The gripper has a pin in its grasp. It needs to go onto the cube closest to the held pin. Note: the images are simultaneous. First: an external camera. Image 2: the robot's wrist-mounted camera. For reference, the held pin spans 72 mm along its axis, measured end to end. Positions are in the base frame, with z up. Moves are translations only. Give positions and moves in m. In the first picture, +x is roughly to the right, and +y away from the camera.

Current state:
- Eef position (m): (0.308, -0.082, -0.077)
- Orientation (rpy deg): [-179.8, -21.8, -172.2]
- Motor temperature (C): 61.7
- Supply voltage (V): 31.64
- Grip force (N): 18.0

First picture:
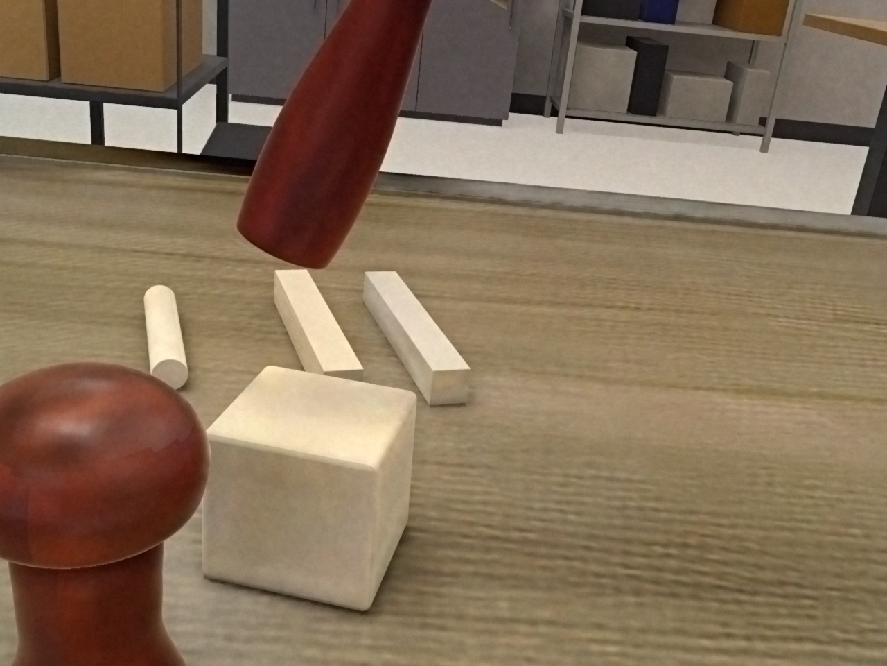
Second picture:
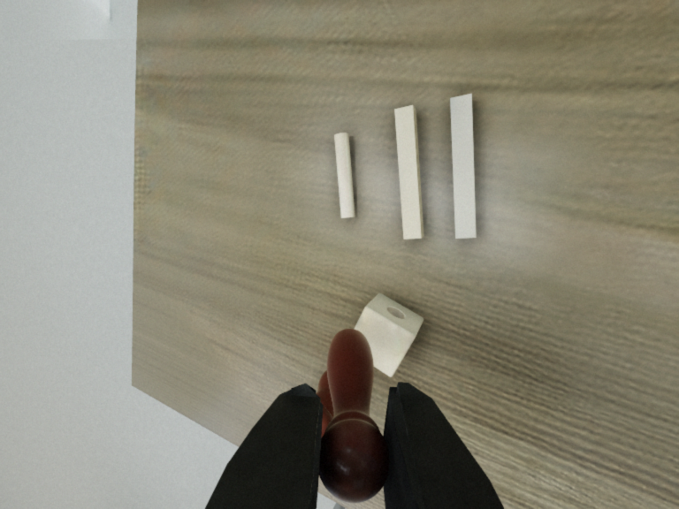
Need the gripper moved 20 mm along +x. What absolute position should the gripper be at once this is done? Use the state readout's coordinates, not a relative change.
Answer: (0.328, -0.082, -0.077)
